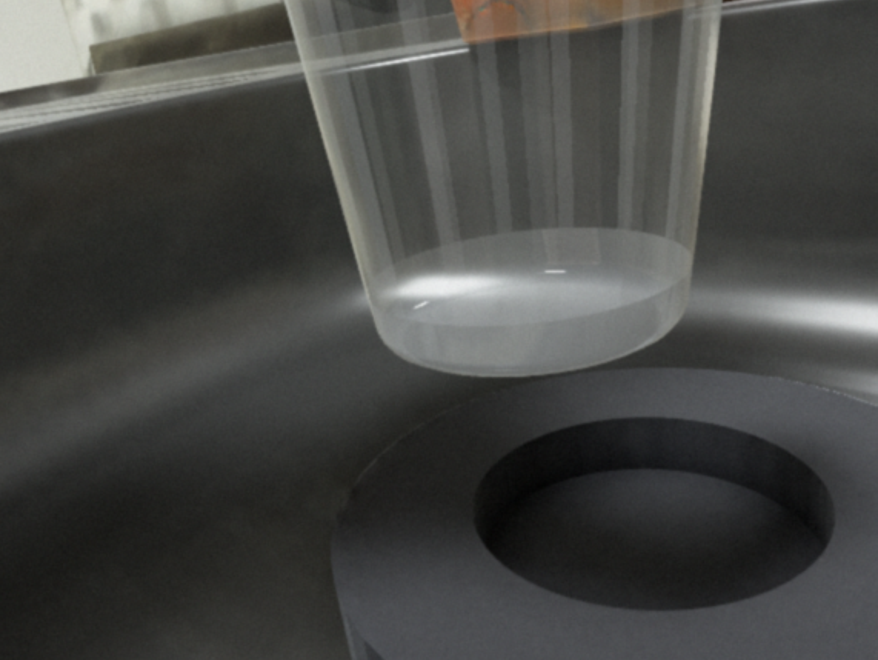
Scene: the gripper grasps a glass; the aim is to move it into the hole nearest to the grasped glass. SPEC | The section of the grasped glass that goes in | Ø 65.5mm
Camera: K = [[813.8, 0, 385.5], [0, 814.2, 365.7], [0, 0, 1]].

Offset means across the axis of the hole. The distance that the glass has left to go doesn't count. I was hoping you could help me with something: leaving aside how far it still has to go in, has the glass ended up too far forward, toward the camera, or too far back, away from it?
back
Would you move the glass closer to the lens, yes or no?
Yes
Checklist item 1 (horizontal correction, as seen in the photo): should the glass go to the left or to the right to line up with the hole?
Right
